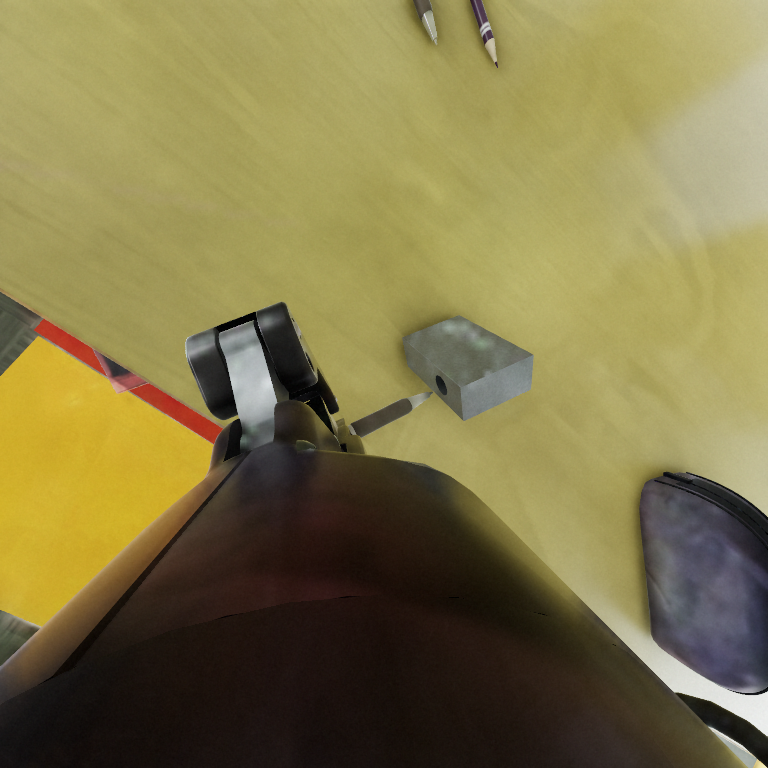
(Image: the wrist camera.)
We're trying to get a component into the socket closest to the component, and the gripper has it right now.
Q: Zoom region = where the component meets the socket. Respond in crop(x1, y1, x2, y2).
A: crop(360, 350, 460, 450)
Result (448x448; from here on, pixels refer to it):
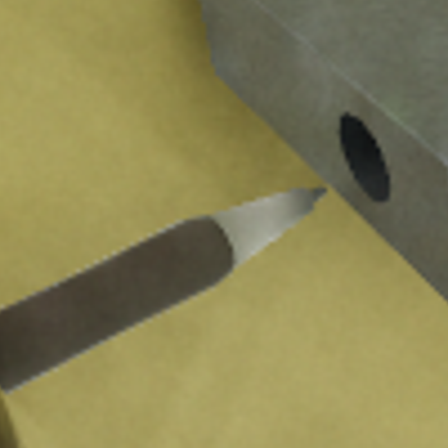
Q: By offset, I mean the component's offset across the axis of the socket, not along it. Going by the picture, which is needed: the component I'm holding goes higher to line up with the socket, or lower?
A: higher
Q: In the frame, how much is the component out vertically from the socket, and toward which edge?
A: 1.8 mm, toward the bottom edge
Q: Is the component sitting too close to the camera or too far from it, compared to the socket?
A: Too far
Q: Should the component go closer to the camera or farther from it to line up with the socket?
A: Closer
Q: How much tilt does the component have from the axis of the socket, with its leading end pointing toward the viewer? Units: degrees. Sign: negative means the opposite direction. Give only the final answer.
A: -8.8
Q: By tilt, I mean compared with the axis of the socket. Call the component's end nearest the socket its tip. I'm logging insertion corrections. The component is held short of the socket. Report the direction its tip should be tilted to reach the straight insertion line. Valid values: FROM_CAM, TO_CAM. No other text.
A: TO_CAM
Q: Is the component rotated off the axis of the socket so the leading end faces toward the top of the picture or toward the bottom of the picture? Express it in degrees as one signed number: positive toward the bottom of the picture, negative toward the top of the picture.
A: -2.4
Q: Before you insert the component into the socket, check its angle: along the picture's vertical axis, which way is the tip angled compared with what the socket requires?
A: Up
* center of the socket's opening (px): [364, 158]
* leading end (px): [324, 189]
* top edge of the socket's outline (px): [343, 113]
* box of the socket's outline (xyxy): [338, 113, 390, 203]
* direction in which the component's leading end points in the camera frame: [0.85, -0.39, 0.35]
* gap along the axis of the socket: 4.7 mm
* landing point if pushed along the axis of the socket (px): [353, 177]
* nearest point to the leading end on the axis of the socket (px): [334, 171]
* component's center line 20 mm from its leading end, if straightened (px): [199, 245]
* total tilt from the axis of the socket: 9.1°
